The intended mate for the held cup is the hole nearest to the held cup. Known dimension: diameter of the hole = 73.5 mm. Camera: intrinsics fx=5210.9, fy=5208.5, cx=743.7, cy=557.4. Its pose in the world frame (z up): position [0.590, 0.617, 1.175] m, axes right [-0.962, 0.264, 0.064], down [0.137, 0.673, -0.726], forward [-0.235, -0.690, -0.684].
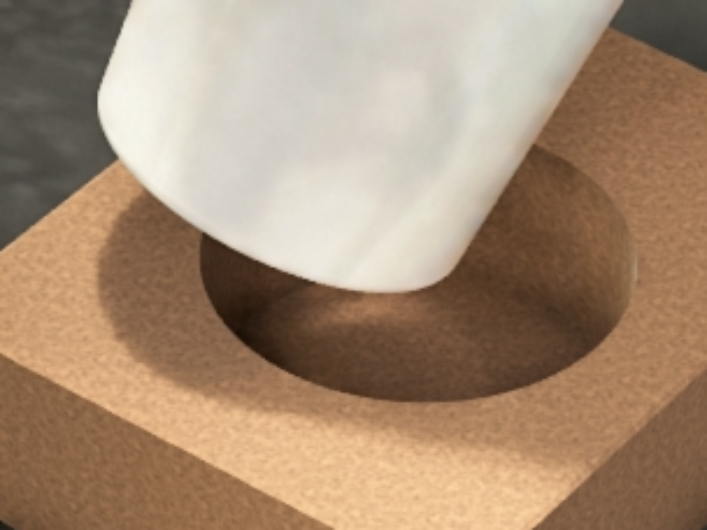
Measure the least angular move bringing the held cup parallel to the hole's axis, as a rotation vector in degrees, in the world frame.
[-7, 26, 0]

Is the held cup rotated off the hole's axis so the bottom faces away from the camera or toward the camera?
Toward

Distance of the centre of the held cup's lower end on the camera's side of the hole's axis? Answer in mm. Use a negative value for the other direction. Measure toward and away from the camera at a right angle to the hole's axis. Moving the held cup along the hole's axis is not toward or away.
0.6

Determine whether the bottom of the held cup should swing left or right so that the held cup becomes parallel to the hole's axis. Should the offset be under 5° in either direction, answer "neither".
Right

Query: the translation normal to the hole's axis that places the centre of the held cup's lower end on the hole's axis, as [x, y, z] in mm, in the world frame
[-23.6, 4.8, 0.0]

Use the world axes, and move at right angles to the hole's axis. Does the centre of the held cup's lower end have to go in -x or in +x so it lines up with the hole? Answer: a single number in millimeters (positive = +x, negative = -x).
-23.6

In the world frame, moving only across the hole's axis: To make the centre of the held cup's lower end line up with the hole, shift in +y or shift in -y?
+y

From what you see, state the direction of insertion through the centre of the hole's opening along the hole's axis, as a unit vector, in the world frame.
[0.00, 0.00, -1.00]

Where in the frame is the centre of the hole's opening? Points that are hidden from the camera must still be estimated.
[418, 257]

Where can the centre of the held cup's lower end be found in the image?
[275, 183]

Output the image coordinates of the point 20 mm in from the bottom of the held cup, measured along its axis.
[324, 84]

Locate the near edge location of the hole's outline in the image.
[418, 402]

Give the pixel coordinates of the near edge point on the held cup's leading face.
[288, 279]

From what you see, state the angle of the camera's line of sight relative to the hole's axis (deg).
50

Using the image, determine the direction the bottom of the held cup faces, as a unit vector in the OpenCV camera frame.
[-0.45, 0.79, 0.43]

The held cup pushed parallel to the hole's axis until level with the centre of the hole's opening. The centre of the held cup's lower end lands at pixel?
[274, 256]

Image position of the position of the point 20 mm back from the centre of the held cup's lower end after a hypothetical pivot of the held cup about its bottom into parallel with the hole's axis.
[275, 88]
